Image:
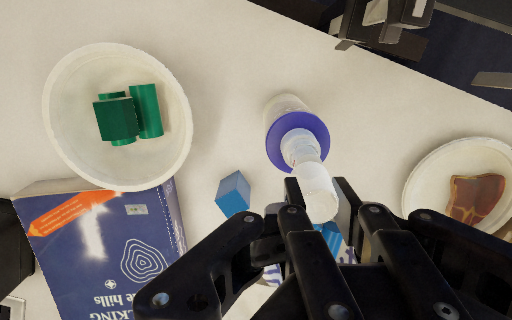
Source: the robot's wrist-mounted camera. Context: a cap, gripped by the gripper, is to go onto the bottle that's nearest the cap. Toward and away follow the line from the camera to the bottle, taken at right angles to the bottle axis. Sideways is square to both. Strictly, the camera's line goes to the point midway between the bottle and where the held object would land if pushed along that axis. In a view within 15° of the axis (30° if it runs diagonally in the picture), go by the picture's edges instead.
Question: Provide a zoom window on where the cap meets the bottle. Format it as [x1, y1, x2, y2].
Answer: [250, 140, 350, 240]
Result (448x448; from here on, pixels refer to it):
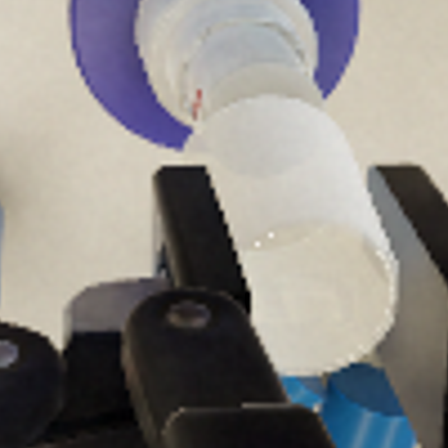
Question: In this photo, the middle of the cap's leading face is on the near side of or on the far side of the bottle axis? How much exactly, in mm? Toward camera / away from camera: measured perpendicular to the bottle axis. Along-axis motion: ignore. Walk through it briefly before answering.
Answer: Leading end at x=263, y=177, bottle at x=263, y=121
Gap along the axis ≈ 2.0 mm
Pushed straight on, it lands at x=261, y=171
Its miss has a component of 45.6 px to the far side
Scale that way ≈ 6.69 px/mm
Offset = 45.6 / 6.69 = 6.8 mm
=> 6.8 mm to the far side
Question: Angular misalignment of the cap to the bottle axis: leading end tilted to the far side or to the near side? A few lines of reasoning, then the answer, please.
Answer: If it were straight, the cap would be seen about 24° from end-on
It's seen about 29° from end-on
Its back end leans 29 - 24 = 5° to the far side, so its leading end points to the near side
=> Near side
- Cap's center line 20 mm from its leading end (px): x=290, y=251
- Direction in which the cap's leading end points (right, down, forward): [0.00, -0.40, 0.92]
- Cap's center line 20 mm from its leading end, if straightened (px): x=289, y=239
